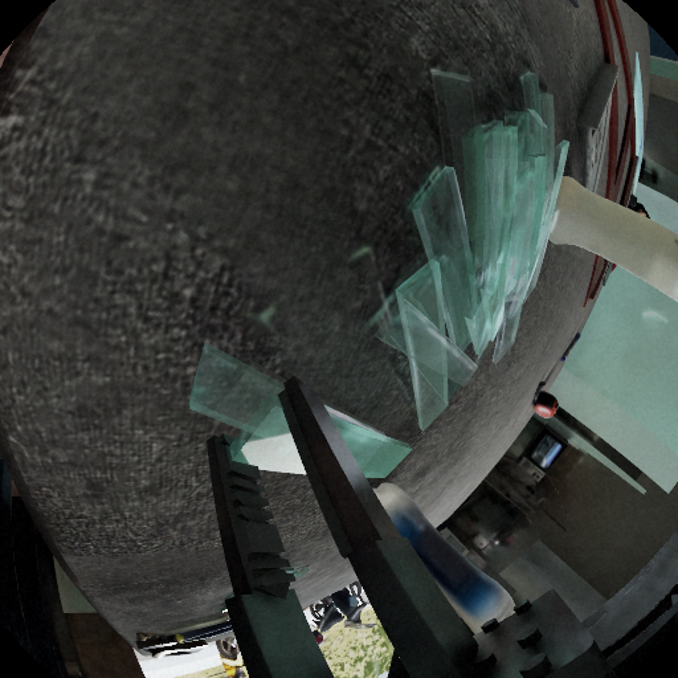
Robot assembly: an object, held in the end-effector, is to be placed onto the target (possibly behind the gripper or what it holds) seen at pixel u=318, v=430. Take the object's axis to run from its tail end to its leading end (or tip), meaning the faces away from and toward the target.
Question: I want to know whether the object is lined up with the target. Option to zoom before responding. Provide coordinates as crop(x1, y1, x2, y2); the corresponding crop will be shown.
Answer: crop(170, 190, 520, 540)
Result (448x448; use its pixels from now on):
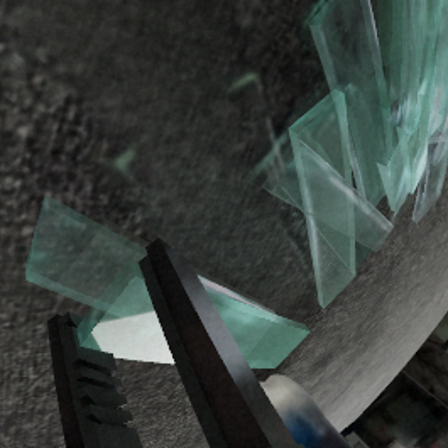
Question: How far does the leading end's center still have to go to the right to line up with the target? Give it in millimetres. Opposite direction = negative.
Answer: -4.7
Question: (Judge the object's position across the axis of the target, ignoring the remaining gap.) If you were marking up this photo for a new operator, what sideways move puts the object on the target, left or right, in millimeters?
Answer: Left, 4.7 mm
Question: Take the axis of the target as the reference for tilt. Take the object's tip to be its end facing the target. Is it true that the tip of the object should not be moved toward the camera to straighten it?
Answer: Yes
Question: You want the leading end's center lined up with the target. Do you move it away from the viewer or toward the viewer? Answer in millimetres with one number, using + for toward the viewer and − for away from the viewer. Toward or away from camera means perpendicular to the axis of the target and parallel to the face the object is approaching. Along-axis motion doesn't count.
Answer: -4.3
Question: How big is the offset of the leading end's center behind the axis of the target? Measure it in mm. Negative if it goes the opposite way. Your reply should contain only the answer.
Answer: -4.3
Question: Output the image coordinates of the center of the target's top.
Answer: (190, 308)
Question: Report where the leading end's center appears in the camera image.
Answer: (229, 334)
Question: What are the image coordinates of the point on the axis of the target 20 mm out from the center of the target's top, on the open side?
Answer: (221, 346)
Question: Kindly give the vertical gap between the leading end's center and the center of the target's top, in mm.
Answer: 19.9 mm
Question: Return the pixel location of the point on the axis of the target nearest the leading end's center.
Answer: (221, 346)
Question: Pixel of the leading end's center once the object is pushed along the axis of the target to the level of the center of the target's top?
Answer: (196, 295)
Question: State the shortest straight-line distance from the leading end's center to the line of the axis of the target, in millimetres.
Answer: 6.3 mm
